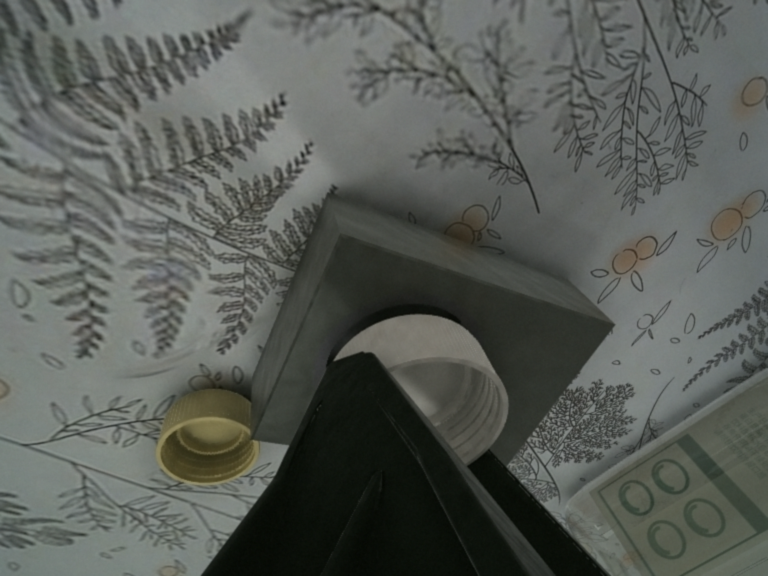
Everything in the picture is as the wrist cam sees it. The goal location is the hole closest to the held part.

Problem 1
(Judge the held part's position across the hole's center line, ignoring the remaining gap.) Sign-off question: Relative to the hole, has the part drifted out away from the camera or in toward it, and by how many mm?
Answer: In toward the camera, 4.8 mm
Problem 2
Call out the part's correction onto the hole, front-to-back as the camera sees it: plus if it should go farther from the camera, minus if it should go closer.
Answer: +4.8 mm
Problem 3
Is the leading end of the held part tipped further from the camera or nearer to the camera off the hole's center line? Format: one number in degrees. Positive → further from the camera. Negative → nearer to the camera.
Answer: -1
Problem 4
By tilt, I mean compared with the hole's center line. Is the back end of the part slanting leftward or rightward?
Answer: It slants leftward.
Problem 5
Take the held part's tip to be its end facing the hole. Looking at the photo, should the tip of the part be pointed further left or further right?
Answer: It should be pointed further left.
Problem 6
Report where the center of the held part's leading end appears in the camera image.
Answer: (405,376)
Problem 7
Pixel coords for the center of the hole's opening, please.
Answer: (401,367)
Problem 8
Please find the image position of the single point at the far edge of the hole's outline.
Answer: (419,416)
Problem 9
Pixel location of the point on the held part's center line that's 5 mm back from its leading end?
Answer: (409,390)
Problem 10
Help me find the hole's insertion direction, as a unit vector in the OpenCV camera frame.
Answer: [-0.21, -0.51, 0.83]
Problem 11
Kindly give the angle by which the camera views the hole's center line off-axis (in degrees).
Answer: 43°
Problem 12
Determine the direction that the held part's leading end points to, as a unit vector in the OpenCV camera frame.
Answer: [-0.18, -0.53, 0.83]
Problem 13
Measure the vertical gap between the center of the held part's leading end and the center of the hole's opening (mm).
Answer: 8.6 mm
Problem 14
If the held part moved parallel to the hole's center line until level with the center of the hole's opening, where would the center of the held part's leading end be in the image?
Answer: (397,355)
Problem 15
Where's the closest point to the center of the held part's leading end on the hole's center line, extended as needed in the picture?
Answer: (409,389)
